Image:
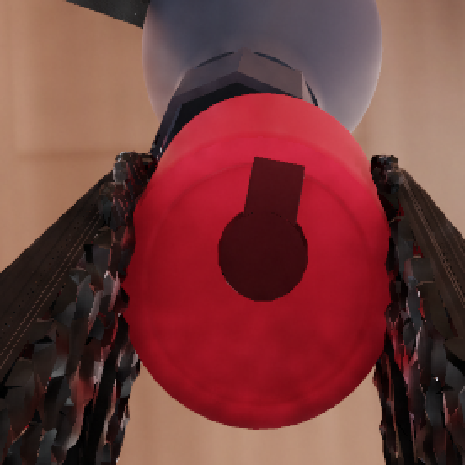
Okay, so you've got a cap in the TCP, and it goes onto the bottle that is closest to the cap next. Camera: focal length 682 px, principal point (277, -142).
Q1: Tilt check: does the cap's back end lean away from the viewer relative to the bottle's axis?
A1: No
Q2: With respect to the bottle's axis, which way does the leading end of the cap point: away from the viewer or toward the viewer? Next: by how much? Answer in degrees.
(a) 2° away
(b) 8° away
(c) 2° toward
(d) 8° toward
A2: a
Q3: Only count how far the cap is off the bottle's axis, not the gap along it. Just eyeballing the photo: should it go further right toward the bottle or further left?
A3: It should go further left.
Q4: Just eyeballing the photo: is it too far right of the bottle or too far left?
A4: It's too far right.
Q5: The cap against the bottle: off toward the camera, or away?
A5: away
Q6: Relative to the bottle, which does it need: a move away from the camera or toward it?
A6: toward
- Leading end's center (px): (264, 209)
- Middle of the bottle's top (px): (236, 166)
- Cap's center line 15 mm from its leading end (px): (259, 264)
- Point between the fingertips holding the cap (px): (263, 196)
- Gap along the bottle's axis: 2.8 mm
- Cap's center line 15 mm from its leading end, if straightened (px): (258, 270)
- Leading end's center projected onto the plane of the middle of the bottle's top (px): (265, 200)
